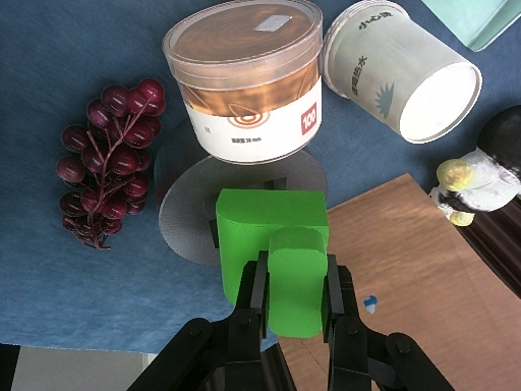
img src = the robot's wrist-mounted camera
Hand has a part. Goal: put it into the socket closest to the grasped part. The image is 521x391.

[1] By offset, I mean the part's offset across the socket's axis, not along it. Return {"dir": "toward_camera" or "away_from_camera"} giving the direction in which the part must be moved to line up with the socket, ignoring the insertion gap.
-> {"dir": "away_from_camera"}
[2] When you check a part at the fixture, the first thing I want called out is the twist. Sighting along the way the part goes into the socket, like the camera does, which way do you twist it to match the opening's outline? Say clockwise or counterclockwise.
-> counterclockwise
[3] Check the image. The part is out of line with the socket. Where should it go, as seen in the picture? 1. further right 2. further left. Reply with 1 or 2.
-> 2
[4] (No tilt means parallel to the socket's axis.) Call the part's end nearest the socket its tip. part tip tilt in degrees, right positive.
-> 17
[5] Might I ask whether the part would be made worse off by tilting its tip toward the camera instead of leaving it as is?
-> No
